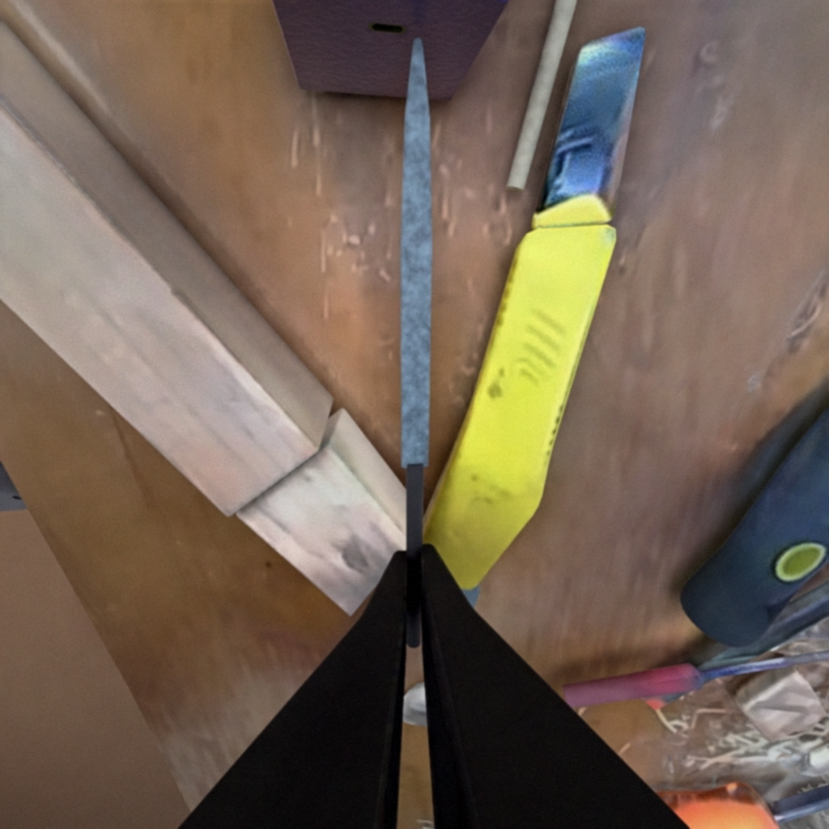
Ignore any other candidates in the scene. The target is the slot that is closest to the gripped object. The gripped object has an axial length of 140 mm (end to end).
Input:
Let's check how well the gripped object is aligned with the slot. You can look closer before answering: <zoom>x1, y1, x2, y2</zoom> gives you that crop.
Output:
<zoom>290, 0, 550, 260</zoom>
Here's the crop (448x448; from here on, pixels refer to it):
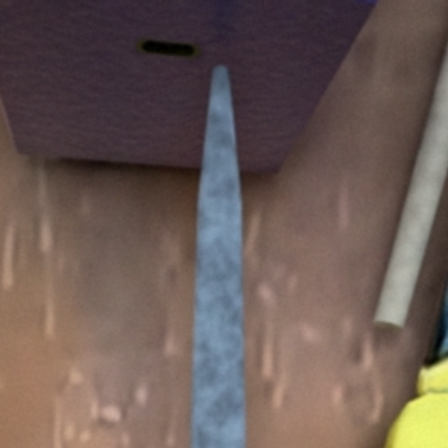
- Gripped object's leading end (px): [220, 70]
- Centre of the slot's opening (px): [168, 48]
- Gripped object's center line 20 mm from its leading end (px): [219, 284]
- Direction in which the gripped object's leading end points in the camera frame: [0.00, -0.96, -0.29]
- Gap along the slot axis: 2 mm
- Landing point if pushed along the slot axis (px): [220, 48]
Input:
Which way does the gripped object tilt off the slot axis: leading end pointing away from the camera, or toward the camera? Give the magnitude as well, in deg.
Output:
3° away
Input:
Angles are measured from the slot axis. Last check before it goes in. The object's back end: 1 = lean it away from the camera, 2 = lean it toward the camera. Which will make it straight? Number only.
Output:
1
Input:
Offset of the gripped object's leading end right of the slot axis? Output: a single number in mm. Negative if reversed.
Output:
6
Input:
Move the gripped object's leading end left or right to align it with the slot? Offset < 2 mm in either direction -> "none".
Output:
Left
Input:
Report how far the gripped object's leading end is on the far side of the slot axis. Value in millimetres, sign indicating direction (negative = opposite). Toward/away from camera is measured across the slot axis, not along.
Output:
-1
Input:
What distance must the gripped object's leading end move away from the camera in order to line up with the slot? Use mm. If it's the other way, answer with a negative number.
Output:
1
